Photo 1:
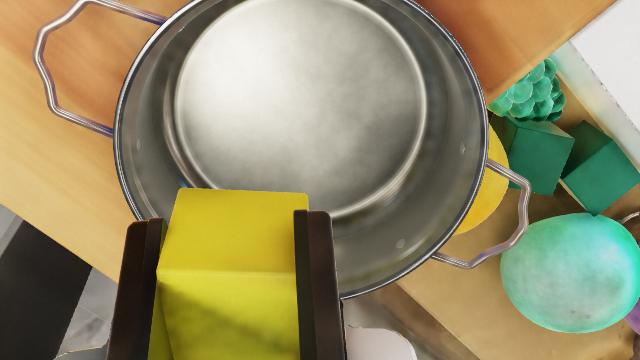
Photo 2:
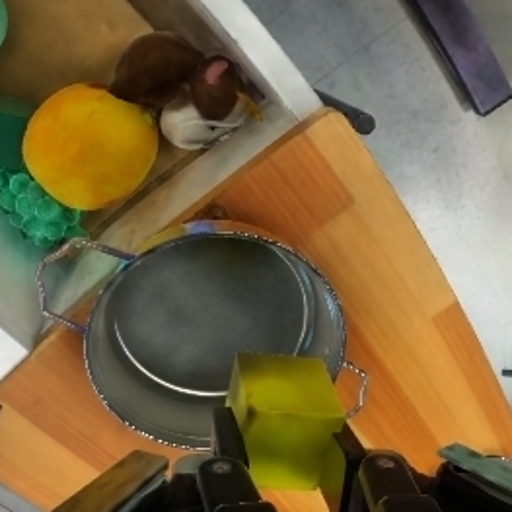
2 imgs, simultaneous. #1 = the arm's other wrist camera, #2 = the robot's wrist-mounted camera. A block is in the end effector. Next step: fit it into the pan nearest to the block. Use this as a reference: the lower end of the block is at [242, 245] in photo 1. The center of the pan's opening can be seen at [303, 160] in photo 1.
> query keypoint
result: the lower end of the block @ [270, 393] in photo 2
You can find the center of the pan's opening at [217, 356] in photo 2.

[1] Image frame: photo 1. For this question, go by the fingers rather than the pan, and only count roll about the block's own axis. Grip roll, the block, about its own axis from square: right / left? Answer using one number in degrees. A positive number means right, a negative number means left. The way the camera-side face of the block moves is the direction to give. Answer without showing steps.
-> 7
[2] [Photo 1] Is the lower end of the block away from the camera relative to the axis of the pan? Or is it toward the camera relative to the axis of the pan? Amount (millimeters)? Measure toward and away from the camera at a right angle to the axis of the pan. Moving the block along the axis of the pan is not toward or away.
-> Away, 7.2 mm
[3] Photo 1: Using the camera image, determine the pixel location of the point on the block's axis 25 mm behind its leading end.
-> [235, 320]
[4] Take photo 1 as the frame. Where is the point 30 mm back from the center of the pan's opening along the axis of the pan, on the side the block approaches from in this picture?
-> [306, 222]
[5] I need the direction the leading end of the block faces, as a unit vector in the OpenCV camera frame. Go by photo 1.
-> [-0.04, -0.51, 0.86]
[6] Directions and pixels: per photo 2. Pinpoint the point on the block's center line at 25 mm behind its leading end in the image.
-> [283, 445]
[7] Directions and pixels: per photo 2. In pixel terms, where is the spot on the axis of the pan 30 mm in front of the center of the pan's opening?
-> [223, 408]
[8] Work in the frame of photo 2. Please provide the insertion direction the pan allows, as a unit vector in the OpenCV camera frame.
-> [-0.04, -0.60, 0.80]
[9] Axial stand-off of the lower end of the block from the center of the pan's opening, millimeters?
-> 29.3 mm
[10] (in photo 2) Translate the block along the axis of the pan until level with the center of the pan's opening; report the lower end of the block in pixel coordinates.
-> [258, 343]
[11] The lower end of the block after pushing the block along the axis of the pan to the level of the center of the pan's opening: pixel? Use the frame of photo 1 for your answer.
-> [248, 182]
